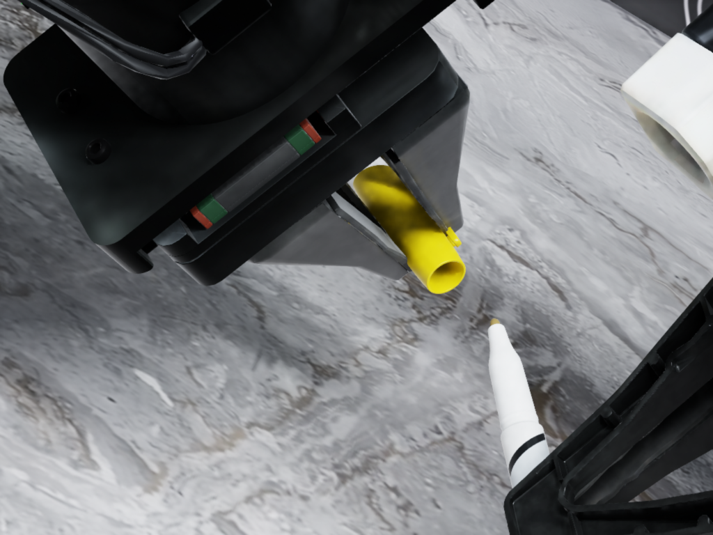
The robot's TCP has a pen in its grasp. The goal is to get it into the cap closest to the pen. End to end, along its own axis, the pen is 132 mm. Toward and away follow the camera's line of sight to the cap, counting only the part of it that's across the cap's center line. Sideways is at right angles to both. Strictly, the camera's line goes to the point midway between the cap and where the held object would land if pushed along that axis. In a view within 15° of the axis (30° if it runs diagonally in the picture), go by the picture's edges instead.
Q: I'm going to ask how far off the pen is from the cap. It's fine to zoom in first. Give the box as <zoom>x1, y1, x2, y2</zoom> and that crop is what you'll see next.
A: <zoom>420, 160, 620, 360</zoom>
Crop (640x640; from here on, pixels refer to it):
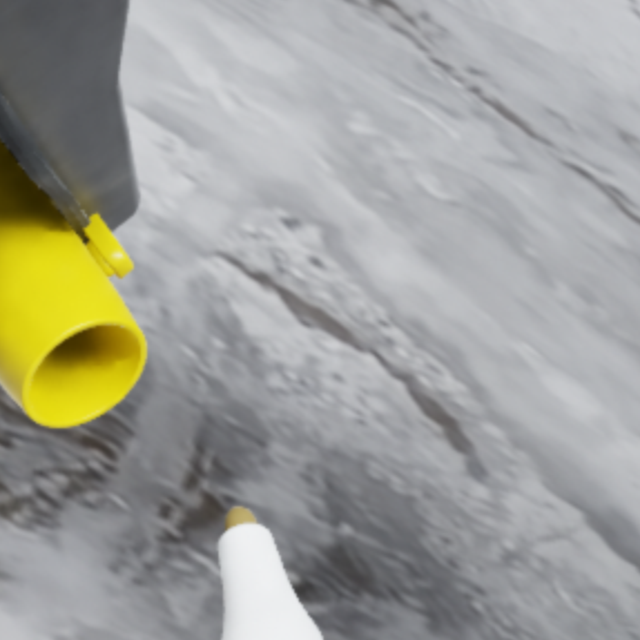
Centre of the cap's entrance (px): (85, 374)
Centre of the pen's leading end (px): (236, 508)
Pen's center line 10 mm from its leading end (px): (263, 617)
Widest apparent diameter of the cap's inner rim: 124 px
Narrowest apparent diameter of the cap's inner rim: 77 px
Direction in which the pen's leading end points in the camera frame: [-0.15, -0.79, 0.59]
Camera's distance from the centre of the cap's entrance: 42.8 cm
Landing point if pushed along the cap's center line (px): (126, 360)
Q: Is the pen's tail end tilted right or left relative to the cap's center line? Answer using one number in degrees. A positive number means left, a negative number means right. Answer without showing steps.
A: 19
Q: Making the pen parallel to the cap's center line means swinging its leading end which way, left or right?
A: Left
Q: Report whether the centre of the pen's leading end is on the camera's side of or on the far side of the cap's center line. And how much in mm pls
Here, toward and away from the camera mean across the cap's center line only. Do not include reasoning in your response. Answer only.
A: Far side, 1.7 mm
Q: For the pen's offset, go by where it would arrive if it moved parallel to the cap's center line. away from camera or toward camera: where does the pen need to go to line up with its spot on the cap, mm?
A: toward camera, 1.7 mm
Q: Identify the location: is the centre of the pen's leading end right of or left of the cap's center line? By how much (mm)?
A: Right, 3.2 mm
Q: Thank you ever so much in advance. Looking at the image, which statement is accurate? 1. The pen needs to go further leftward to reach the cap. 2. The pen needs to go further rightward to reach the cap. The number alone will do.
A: 1
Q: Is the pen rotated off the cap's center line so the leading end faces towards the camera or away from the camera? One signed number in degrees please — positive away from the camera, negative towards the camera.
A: -1
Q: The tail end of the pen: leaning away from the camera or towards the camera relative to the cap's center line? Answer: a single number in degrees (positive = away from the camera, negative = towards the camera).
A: 1
